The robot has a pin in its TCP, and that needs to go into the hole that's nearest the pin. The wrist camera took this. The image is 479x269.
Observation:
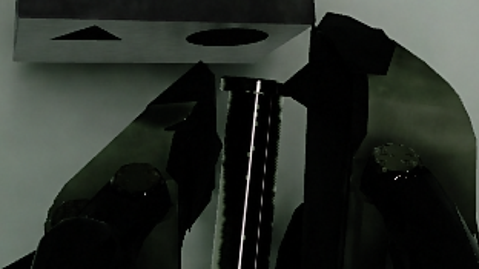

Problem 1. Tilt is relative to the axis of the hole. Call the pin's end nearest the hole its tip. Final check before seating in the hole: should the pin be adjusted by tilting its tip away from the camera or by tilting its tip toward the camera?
It should be adjusted by tilting its tip 7.7° away from the camera.
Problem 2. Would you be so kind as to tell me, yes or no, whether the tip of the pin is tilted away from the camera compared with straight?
No
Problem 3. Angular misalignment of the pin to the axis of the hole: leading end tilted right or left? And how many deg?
Right, 8.2°
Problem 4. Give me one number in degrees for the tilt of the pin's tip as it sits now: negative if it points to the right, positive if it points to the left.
-8.2°
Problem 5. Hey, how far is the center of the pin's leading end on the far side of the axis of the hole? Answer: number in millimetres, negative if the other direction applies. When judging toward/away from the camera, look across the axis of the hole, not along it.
-2
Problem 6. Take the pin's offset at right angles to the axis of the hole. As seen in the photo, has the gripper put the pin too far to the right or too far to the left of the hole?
It has put it too far to the right.
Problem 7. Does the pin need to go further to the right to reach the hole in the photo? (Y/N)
N
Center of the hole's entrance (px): (227, 37)
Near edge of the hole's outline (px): (226, 28)
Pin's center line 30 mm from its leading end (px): (244, 225)
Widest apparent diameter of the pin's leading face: 73 px
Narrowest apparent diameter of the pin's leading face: 2 px
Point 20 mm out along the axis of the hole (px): (230, 129)
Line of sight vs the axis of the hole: 77.8°
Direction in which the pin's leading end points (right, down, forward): [0.09, -0.97, 0.20]
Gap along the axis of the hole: 10 mm
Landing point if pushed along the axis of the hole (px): (255, 34)
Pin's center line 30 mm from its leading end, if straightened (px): (265, 227)
